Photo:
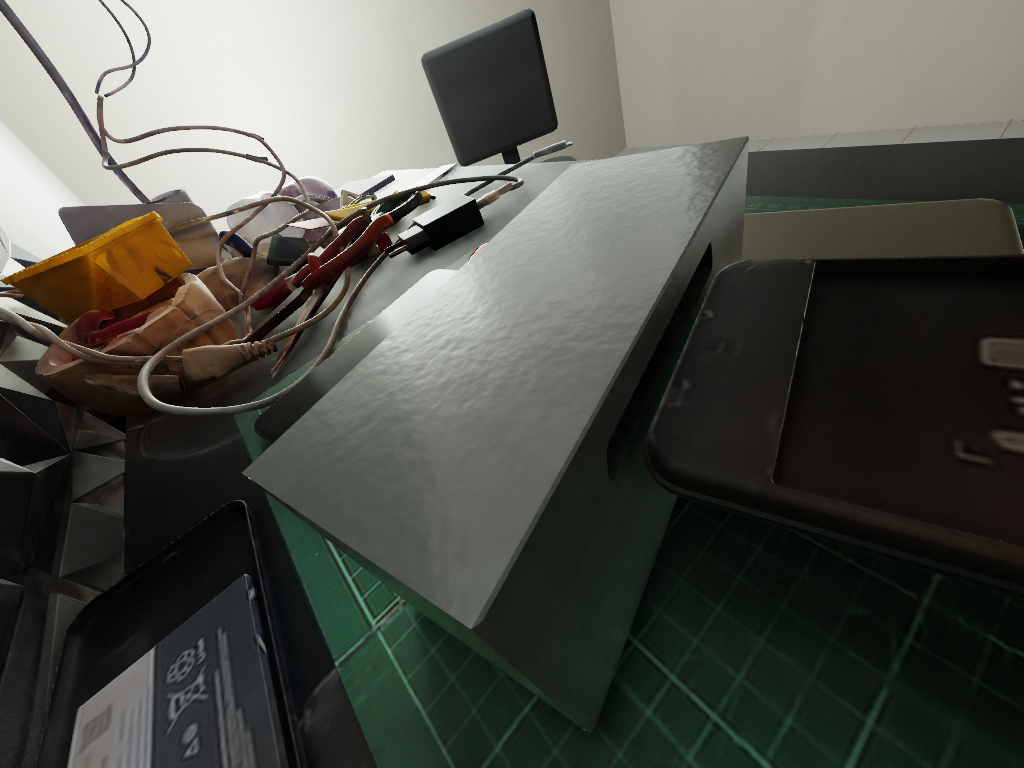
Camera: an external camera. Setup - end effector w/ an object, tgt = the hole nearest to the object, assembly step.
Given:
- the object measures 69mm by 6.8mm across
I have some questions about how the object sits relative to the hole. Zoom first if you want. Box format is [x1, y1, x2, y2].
[424, 70, 1024, 670]
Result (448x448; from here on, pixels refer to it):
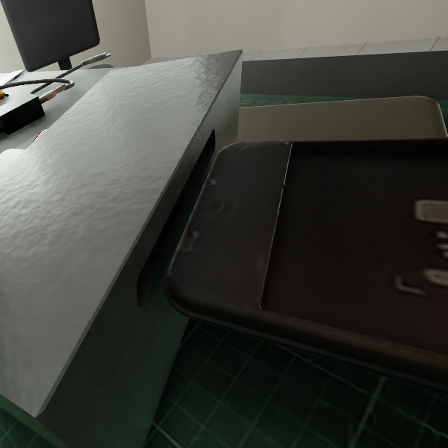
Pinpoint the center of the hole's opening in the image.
(184, 200)
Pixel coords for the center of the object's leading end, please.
(191, 209)
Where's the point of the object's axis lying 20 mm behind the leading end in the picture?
(271, 217)
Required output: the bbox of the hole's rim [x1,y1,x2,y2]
[136, 130, 215, 307]
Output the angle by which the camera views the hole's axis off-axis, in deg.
75.4°
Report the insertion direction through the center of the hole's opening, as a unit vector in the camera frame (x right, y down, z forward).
[-0.80, -0.17, 0.57]
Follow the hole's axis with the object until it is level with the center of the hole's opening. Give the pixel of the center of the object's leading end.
(187, 209)
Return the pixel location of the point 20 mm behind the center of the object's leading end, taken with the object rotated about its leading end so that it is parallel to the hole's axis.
(271, 218)
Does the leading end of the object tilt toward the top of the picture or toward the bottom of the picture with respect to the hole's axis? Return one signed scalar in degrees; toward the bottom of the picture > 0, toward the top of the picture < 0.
0.7
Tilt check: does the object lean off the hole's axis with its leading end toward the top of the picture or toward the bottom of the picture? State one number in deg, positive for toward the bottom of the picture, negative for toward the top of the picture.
0.7
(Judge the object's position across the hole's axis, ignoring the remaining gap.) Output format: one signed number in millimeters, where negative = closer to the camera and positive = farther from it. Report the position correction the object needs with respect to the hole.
-4.6
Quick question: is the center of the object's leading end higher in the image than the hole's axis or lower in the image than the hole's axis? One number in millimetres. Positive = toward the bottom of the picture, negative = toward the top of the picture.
2.4
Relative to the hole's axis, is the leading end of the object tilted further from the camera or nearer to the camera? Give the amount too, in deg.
Nearer, 0.1°
